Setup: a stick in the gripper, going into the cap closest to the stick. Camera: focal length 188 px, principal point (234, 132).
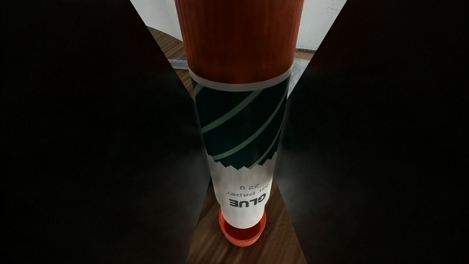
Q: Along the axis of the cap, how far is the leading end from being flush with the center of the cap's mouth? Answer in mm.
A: Unclear from nearly end-on: roughly 0 to 12 mm. A side view would settle it.
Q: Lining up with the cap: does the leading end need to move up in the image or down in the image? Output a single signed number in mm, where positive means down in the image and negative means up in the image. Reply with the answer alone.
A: 3.7
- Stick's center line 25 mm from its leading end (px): (242, 180)
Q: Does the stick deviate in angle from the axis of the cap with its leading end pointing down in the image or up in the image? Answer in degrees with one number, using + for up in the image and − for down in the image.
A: -11
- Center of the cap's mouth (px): (242, 215)
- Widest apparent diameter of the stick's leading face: 43 px
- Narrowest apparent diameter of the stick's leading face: 41 px
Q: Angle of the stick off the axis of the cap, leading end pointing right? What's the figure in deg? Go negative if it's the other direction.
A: 0
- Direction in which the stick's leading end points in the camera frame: [0.04, 0.73, 0.68]
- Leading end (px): (242, 206)
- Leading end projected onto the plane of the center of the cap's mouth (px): (242, 208)
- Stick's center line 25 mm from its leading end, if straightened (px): (242, 191)
